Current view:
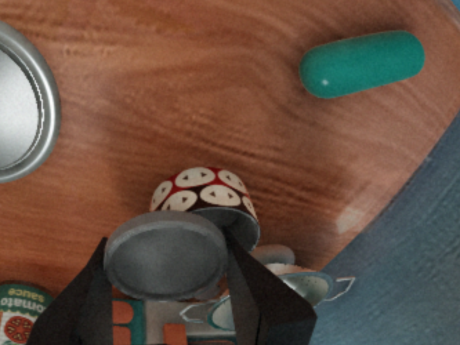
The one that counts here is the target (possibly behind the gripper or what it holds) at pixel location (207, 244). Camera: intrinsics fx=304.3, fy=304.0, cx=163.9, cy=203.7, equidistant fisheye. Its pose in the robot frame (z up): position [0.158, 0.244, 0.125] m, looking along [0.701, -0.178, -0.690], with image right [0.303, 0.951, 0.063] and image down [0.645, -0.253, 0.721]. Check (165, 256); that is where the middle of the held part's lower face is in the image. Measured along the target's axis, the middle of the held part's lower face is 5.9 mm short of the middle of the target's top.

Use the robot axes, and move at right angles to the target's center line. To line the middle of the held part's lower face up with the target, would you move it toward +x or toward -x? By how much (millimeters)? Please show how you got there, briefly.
Move to the right ≈ 23.6 mm, along [0.17, 0.98, 0.00]
Move further from the camera ≈ 2.8 mm, along [0.98, -0.17, 0.00]
x: 23.6 × 0.17 + 2.8 × 0.98 = 6.8 mm
Final answer: +x, 6.8 mm
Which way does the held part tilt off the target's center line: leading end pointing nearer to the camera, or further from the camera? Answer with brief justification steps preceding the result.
If it were straight, the held part would be seen about 56° from end-on
It's seen about 49° from end-on
Its back end leans 56 - 49 = 7° nearer to the camera, so its leading end points further from the camera
Final answer: Further
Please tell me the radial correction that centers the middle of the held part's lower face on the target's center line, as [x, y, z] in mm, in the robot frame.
[6.9, 22.8, 0.0]
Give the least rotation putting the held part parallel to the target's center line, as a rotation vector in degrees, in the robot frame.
[2, 7, 0]
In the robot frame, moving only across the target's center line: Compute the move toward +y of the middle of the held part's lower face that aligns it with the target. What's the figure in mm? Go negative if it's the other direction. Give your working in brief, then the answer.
Move to the right ≈ 23.6 mm, along [0.17, 0.98, 0.00]
Move further from the camera ≈ 2.8 mm, along [0.98, -0.17, 0.00]
y: 23.6 × 0.98 + 2.8 × -0.17 = 22.7 mm
Final answer: 22.7
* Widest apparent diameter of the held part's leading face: 122 px
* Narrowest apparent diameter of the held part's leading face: 81 px
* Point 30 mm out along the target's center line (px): (215, 291)
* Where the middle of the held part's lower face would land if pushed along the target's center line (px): (165, 247)
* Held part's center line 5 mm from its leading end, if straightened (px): (166, 263)
